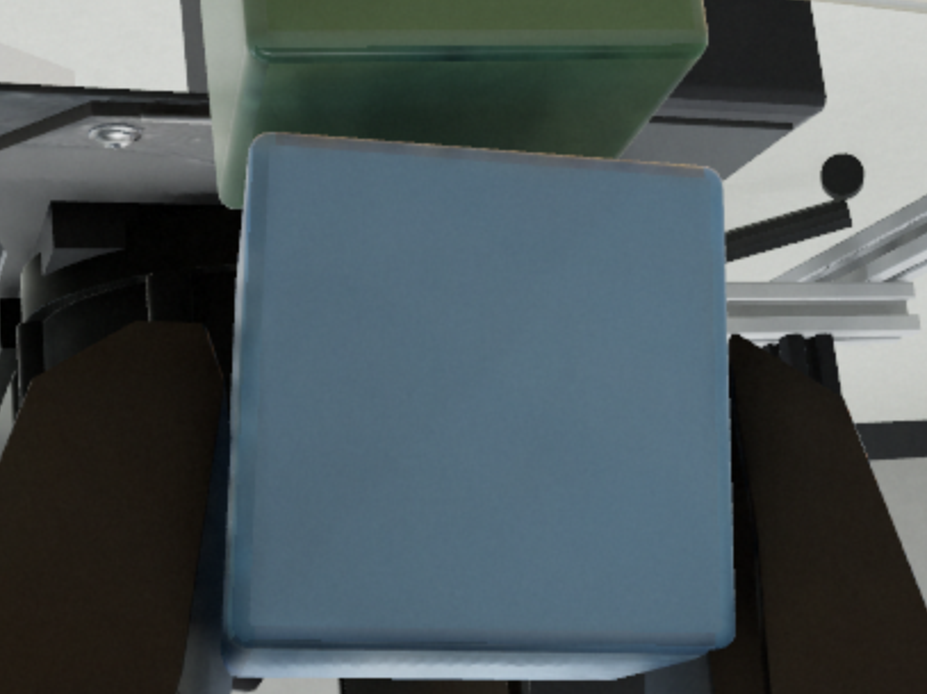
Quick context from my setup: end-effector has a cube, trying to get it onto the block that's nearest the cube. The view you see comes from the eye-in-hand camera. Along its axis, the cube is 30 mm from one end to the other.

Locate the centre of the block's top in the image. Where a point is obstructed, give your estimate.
(448, 139)
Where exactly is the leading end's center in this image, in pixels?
(460, 219)
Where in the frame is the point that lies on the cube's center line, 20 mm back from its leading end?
(455, 510)
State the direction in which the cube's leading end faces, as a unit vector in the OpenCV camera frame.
[0.00, -0.97, 0.24]
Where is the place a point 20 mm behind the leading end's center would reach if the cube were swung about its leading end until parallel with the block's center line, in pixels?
(494, 509)
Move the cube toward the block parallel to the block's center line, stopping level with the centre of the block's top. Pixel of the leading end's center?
(451, 138)
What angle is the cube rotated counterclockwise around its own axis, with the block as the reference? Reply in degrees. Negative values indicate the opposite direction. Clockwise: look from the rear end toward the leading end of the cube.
3
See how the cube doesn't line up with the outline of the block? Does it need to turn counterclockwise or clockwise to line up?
clockwise
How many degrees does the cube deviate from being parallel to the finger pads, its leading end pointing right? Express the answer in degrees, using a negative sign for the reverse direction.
0
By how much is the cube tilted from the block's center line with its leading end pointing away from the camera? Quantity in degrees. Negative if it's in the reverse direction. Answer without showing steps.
1
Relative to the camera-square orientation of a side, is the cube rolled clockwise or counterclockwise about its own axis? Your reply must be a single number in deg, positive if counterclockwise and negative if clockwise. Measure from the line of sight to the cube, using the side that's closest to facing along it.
-8
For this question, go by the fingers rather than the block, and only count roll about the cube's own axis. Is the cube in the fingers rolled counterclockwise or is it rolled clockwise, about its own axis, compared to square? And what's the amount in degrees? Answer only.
6 deg clockwise
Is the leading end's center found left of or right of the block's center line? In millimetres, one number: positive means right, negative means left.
0.2
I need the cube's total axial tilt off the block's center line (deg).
7
